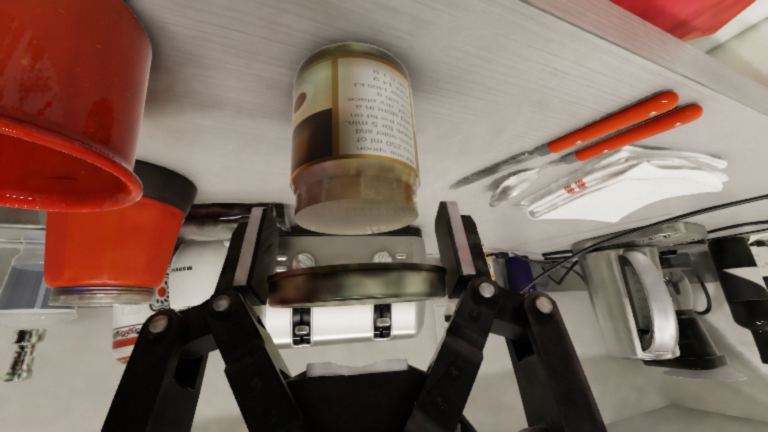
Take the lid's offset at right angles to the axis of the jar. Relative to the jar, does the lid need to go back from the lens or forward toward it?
Back from the lens, 29 mm.
